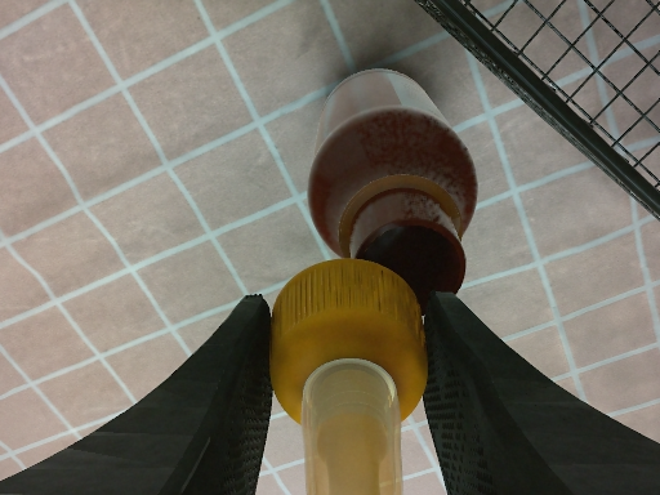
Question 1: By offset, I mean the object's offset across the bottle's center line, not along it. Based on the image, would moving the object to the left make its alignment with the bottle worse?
Yes

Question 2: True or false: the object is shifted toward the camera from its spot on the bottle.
False

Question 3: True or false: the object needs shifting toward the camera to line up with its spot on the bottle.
True

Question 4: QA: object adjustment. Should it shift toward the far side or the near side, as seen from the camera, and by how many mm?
Near side, 8.9 mm
